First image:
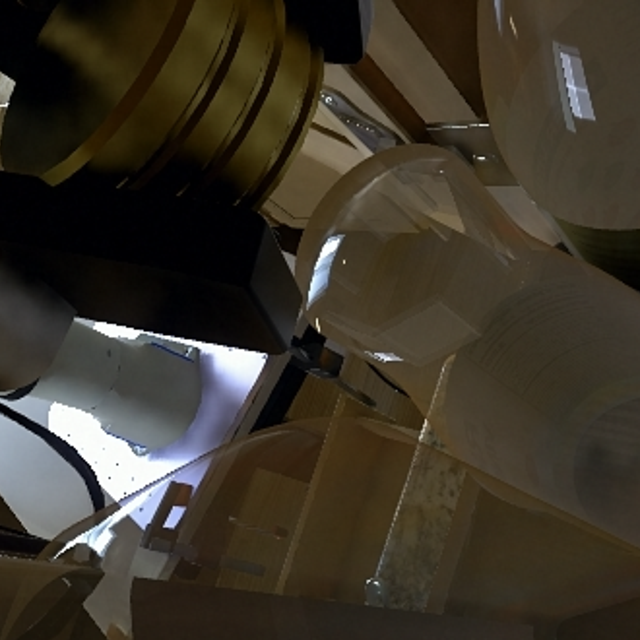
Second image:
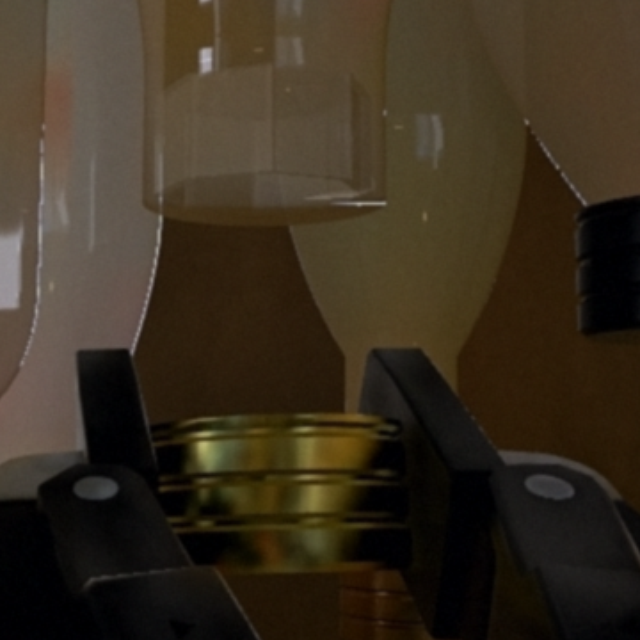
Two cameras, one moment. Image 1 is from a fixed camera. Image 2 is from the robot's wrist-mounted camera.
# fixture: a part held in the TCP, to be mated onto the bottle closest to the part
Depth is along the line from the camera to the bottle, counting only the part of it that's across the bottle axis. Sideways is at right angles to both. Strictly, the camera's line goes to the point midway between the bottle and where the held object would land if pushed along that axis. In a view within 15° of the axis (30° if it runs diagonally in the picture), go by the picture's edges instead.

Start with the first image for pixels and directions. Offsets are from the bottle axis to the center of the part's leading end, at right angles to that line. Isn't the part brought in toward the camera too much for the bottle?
No
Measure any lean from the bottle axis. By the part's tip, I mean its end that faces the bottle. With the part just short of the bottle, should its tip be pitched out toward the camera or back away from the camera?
Back away from the camera
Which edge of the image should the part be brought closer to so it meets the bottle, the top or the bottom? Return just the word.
top
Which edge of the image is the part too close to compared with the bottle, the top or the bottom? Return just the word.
bottom
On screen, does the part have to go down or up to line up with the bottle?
Up
